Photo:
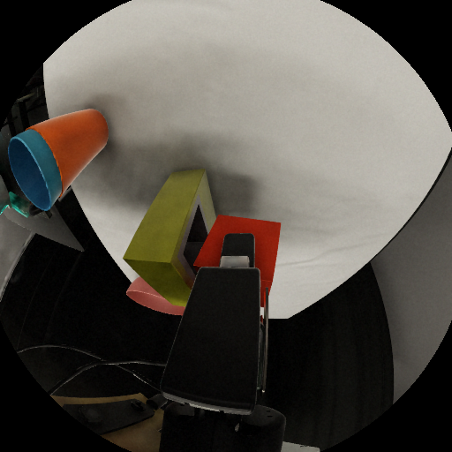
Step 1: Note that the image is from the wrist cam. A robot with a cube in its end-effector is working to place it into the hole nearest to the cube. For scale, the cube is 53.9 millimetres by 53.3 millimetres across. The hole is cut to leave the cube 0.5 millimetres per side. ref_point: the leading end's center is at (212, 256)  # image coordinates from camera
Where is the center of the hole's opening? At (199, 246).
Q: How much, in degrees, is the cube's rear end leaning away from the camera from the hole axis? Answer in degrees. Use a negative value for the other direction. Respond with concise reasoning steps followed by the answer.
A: If it were straight, the cube would be seen about 77° from end-on
It's seen about 70° from end-on
Its rear end leans 77 - 70 = 7° toward the camera, so its leading end points away from the camera
=> -7
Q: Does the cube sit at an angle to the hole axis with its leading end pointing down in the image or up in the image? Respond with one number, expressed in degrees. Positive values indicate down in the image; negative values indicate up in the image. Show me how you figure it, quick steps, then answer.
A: Leading end at (212, 256)
50 mm back along its center line: (269, 267)
If it were straight, that would be at (269, 256)
The difference has a component of 10.4 px down in the image
At about 1.17 px/mm, that's 10.4 / 1.17 = 8.9 mm
Its rear end leans asin(8.9 / 50) = 10° that way, so its leading end points up in the image
=> -10
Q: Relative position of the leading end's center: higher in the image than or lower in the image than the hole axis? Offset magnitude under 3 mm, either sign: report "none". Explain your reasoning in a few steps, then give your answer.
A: Leading end at (212, 256), hole at (199, 246)
Gap along the axis ≈ 11.6 mm
Pushed straight in, it lands at (200, 256)
Its miss has a component of 9.8 px down in the image
Scale that way ≈ 1.11 px/mm
Offset = 9.8 / 1.11 = 8.8 mm
=> Lower
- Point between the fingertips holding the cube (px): (241, 254)
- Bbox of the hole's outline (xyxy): [183, 203, 210, 286]
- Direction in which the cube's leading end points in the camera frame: [-0.95, -0.14, 0.29]
